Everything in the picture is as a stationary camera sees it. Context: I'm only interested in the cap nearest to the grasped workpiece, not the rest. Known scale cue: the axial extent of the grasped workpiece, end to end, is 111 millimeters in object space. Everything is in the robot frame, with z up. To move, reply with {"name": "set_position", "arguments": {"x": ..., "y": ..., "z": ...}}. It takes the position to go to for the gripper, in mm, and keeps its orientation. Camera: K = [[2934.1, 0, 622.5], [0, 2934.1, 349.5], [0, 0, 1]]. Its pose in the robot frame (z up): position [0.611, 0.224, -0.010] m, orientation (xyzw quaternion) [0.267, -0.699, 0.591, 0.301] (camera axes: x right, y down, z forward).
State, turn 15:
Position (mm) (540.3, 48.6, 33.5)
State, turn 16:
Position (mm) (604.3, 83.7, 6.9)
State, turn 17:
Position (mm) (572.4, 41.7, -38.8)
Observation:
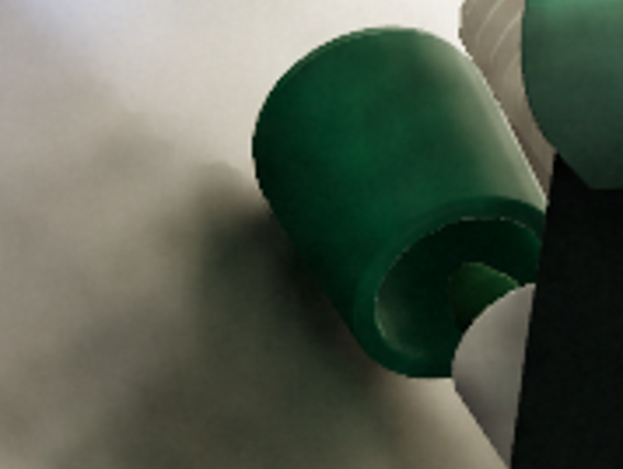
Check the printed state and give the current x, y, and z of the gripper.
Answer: (572.4, 41.7, -38.8)
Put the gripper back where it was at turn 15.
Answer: {"name": "set_position", "arguments": {"x": 540.3, "y": 48.6, "z": 33.5}}
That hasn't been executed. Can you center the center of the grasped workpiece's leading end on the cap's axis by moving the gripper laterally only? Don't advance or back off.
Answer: {"name": "set_position", "arguments": {"x": 569.3, "y": 39.4, "z": -40.2}}
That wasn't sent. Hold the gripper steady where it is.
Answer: {"name": "set_position", "arguments": {"x": 572.4, "y": 41.7, "z": -38.8}}
